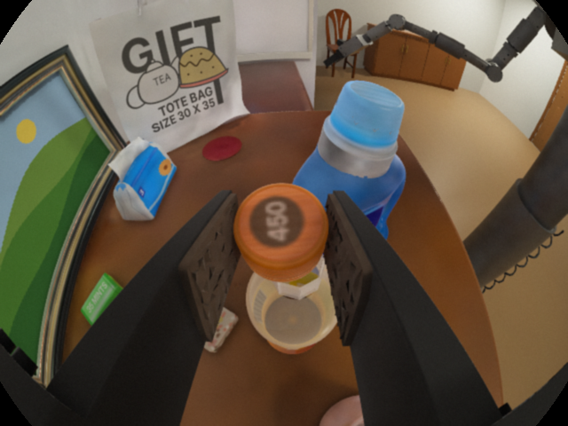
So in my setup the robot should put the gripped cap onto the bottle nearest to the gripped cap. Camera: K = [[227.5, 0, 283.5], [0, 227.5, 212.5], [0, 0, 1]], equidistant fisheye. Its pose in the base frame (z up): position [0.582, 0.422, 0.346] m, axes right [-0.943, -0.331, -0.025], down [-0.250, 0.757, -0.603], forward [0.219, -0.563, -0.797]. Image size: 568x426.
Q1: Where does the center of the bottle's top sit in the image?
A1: (296, 262)
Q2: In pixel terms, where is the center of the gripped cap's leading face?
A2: (282, 242)
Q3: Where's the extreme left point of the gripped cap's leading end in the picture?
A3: (242, 242)
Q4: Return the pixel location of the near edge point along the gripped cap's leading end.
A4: (282, 282)
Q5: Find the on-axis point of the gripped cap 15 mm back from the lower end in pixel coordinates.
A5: (280, 225)
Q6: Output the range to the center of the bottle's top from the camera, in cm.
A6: 10.2 cm
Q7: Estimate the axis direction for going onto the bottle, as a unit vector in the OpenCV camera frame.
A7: [0.03, 0.60, 0.80]
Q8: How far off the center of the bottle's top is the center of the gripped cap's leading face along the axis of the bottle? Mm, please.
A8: 16 mm
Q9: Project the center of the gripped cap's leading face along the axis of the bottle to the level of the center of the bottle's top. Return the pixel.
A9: (283, 260)
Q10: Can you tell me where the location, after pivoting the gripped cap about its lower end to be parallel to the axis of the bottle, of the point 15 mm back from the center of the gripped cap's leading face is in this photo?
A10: (281, 219)
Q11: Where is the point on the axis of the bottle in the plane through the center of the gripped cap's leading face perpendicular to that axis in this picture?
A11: (297, 244)
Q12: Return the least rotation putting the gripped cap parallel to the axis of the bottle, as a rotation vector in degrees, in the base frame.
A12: [8, 2, 0]
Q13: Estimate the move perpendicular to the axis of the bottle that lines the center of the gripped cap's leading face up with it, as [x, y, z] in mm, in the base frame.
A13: [-6.0, -0.7, 0.0]
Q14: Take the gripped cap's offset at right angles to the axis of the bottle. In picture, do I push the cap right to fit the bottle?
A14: Yes
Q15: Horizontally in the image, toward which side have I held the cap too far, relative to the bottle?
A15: The left.
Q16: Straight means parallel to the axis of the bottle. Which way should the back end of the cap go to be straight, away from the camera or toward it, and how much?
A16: Away from the camera, 9 degrees.
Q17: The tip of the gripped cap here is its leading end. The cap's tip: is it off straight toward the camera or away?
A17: Away, by 9°.
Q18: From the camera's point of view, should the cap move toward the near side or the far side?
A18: Toward the near side.
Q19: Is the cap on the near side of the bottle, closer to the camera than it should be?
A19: No
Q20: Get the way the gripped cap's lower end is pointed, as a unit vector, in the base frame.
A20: [0.04, -0.14, -0.99]
